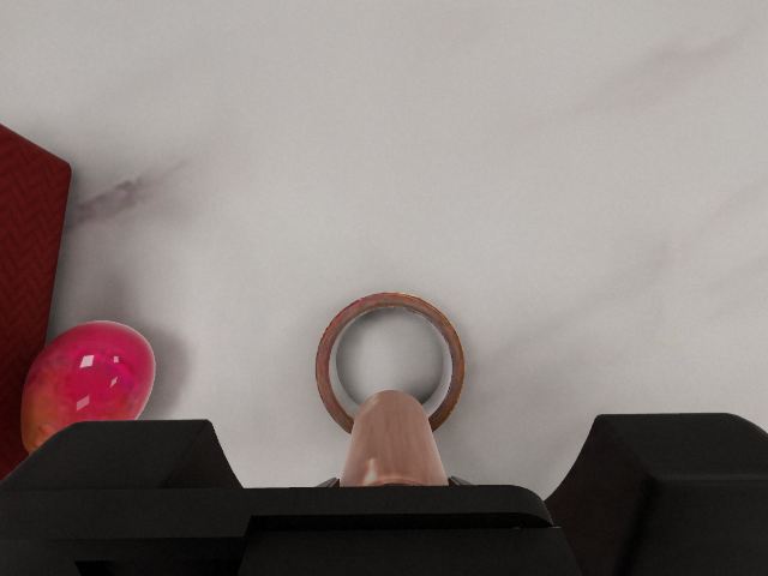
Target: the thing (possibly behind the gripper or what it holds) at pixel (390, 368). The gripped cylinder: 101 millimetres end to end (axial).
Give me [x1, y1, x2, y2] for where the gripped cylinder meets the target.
[190, 210, 540, 560]
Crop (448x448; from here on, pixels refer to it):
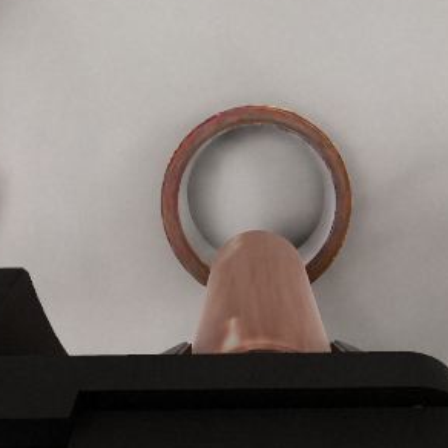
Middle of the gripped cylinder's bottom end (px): [258, 277]
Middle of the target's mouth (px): [256, 203]
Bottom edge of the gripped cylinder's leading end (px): [258, 325]
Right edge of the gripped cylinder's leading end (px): [305, 277]
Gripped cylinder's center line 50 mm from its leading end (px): [259, 331]
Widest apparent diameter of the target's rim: 161 px
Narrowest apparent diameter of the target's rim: 157 px
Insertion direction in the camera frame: [0.00, 0.06, 1.00]
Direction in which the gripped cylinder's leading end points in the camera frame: [0.01, 0.00, 1.00]
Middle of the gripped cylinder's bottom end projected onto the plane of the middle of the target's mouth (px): [257, 267]

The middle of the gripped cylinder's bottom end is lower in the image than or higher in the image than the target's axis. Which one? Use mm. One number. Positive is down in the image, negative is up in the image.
31

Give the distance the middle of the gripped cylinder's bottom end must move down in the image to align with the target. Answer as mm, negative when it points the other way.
-31

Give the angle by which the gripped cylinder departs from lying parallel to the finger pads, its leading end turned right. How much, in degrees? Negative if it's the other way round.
1

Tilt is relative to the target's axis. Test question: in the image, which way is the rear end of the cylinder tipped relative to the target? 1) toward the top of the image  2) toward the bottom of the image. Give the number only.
2

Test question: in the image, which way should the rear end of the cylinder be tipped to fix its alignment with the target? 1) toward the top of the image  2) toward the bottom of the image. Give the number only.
1
